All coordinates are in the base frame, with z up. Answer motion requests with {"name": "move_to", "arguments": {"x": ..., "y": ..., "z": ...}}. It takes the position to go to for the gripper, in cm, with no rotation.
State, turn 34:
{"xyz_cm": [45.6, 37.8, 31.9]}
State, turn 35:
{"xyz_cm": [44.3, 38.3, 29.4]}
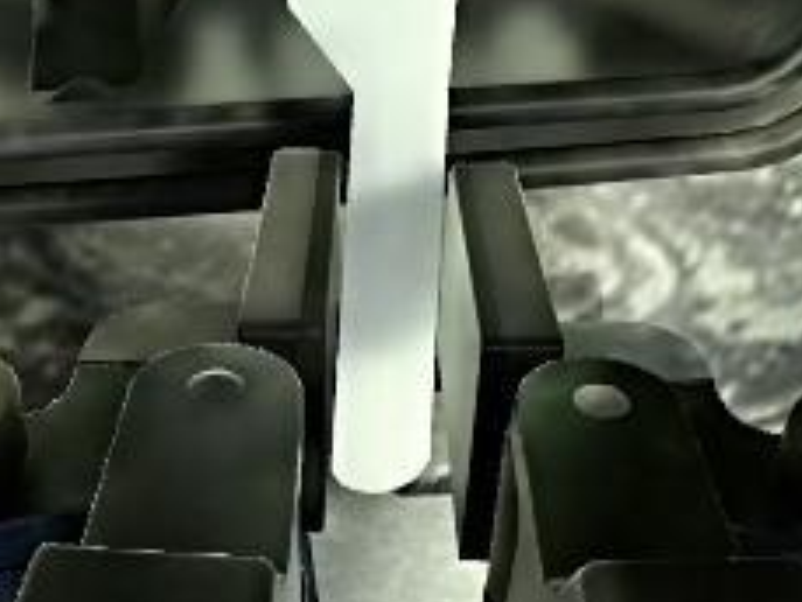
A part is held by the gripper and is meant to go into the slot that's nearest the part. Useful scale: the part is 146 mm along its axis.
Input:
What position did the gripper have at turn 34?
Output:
[45.6, 37.8, 31.9]
